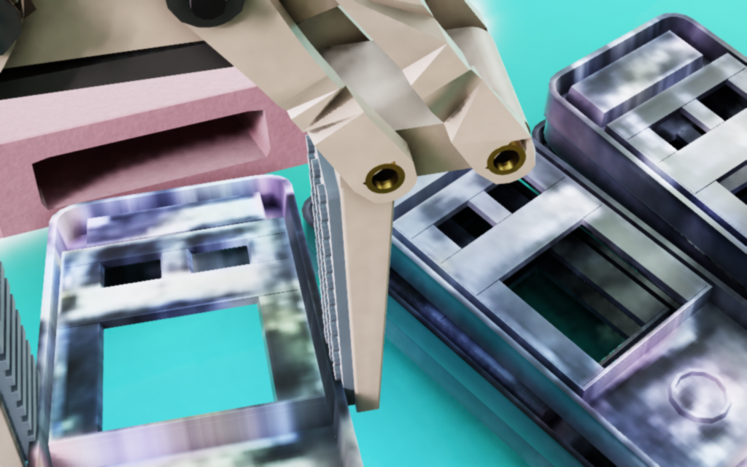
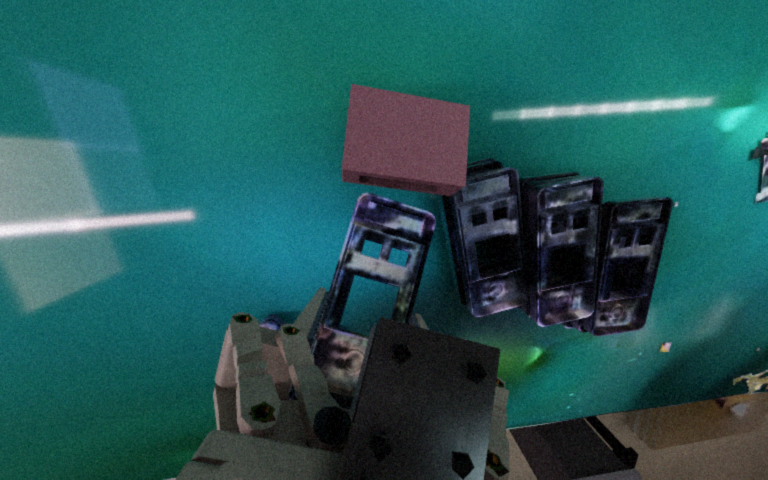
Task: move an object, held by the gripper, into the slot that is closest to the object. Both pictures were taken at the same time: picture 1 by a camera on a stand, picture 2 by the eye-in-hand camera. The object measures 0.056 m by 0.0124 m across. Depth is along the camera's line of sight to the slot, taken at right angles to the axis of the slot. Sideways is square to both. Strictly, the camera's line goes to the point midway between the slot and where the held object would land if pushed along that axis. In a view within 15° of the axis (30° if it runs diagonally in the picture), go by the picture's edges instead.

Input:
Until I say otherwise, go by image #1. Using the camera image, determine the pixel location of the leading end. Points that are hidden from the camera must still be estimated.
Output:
(174, 210)
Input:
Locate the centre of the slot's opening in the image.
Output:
(155, 158)
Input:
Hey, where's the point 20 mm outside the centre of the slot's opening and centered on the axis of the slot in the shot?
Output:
(173, 191)
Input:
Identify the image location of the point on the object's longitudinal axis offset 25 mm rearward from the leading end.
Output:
(178, 262)
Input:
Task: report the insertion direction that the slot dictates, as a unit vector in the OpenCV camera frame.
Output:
[-0.34, -0.42, 0.84]
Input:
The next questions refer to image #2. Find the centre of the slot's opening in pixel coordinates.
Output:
(401, 184)
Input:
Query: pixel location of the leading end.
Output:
(398, 204)
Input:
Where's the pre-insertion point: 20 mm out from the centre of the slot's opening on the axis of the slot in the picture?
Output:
(398, 213)
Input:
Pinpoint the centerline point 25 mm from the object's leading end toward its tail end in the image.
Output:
(388, 238)
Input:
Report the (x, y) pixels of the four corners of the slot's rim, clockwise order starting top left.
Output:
(359, 175), (445, 186), (438, 192), (358, 181)
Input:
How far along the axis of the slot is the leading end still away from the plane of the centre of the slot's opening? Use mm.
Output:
11 mm
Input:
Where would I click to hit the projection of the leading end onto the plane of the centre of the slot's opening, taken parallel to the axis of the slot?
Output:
(399, 188)
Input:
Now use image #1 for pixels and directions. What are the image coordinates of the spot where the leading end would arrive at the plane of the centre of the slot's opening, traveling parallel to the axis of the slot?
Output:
(164, 191)
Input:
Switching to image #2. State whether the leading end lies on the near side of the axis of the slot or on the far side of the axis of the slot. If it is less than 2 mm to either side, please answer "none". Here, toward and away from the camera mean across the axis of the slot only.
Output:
Far side
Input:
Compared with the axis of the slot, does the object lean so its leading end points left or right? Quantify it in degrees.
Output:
11° right
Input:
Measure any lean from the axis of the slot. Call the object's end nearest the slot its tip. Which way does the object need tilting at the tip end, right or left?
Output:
Left
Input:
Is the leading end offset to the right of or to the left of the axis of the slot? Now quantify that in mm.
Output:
1 mm left
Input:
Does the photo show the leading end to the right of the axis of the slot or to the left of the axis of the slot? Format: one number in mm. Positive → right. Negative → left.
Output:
-1
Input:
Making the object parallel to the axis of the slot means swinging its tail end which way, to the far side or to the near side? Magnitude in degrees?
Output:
1° to the far side
